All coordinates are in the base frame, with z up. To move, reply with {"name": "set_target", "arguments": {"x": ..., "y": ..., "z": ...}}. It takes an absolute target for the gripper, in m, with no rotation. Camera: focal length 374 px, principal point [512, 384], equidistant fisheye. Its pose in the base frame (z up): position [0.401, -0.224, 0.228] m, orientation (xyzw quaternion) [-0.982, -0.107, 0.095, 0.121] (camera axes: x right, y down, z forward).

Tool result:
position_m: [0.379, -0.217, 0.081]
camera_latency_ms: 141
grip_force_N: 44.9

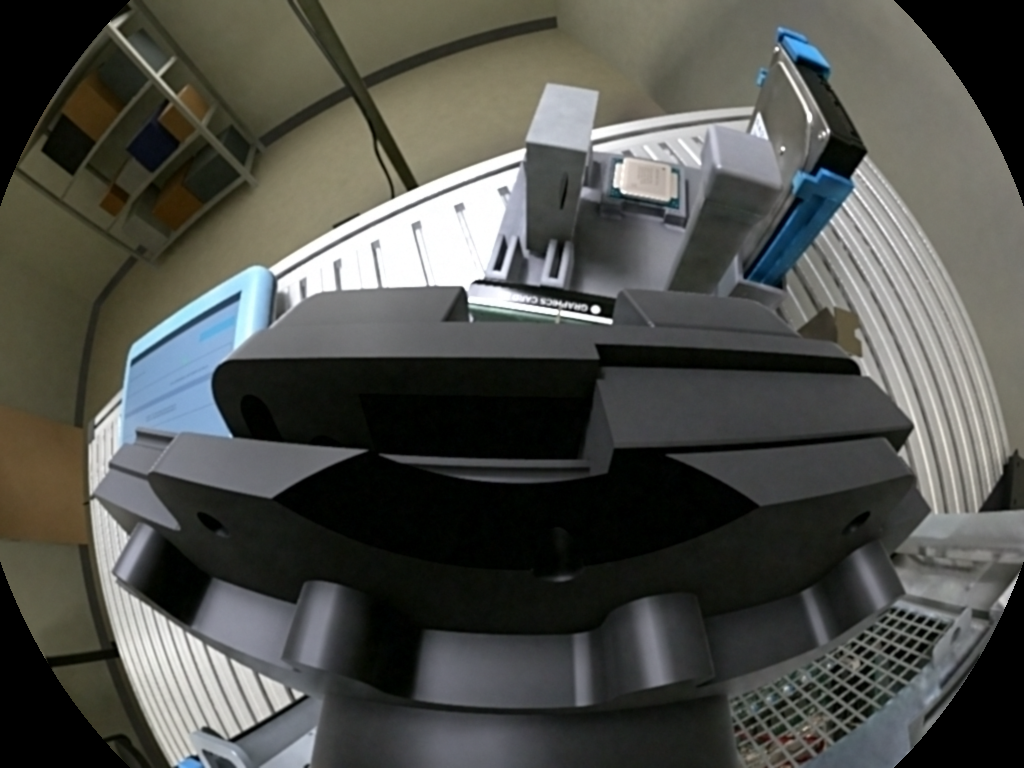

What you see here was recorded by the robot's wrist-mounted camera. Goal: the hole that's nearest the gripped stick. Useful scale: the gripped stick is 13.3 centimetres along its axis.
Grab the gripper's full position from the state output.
[0.379, -0.217, 0.081]
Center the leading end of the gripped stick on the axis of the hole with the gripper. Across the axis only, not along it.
{"name": "set_target", "arguments": {"x": 0.367, "y": -0.217, "z": 0.075}}
